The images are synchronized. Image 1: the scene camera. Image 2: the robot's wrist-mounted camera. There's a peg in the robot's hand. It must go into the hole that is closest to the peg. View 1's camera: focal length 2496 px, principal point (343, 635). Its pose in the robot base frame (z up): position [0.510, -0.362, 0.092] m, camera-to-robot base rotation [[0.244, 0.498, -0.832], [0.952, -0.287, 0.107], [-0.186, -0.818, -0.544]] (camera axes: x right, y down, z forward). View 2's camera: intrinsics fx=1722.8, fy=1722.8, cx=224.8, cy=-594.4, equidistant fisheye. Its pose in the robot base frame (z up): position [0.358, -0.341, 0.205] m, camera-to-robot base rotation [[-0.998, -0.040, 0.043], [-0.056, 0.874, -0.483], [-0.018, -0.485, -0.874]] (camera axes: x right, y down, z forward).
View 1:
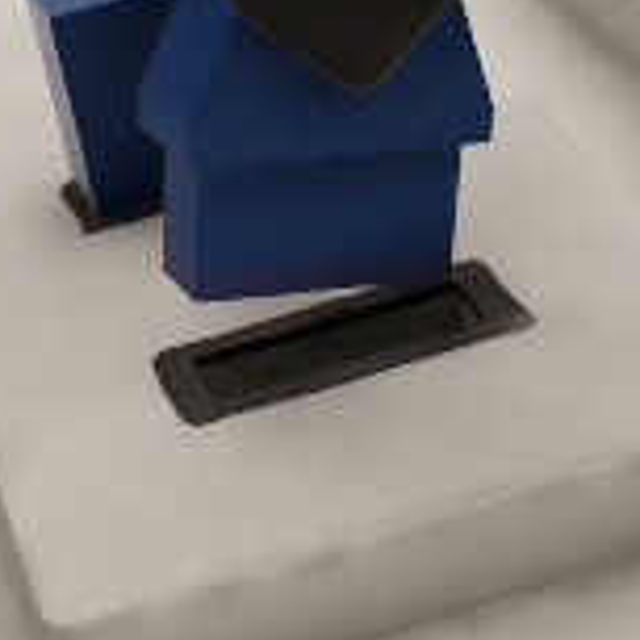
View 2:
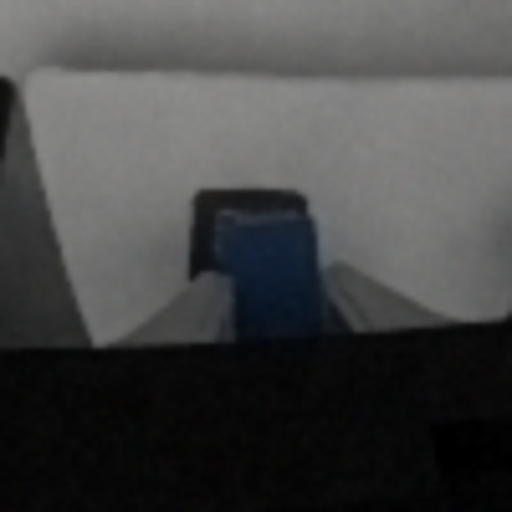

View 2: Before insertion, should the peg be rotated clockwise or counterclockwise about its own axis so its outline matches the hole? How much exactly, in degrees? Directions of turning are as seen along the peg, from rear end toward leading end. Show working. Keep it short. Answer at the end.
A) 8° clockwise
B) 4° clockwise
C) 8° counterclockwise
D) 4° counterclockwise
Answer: Across its leading end, its midline runs from (243, 300) to (306, 293)
Matched to the hole, that would run from (243, 296) to (306, 297)
So it's rolled about 8° counterclockwise
Final answer: A
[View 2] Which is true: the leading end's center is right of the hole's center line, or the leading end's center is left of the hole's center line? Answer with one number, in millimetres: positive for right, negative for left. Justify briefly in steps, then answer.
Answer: Leading end at (275, 297), hole at (247, 301)
Gap along the axis ≈ 4.0 mm
Pushed straight in, it lands at (274, 296)
Its miss has a component of 27.4 px right
Scale that way ≈ 9.55 px/mm
Offset = 27.4 / 9.55 = 2.9 mm
Final answer: 2.9
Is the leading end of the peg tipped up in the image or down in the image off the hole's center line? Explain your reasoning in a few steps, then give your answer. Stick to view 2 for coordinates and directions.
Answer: Leading end at (275, 297)
10 mm back along its center line: (277, 323)
If it were straight, that would be at (276, 298)
The difference has a component of 25.0 px down in the image
At about 9.85 px/mm, that's 25.0 / 9.85 = 2.5 mm
Its rear end leans asin(2.5 / 10) = 14° that way, so its leading end points up in the image
Final answer: up
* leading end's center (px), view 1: (307, 274)
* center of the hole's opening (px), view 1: (337, 340)
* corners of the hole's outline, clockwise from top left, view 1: (188, 359), (455, 279), (490, 321), (213, 405)
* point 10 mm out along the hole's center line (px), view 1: (309, 206)
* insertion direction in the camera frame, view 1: [0.19, 0.82, 0.54]
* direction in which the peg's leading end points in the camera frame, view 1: [-0.05, 0.88, 0.48]
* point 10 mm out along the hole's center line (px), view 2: (246, 302)
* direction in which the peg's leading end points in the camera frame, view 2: [0.00, 0.25, 0.97]
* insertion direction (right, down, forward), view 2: [0.02, 0.48, 0.87]
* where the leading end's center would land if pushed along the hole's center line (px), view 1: (319, 326)
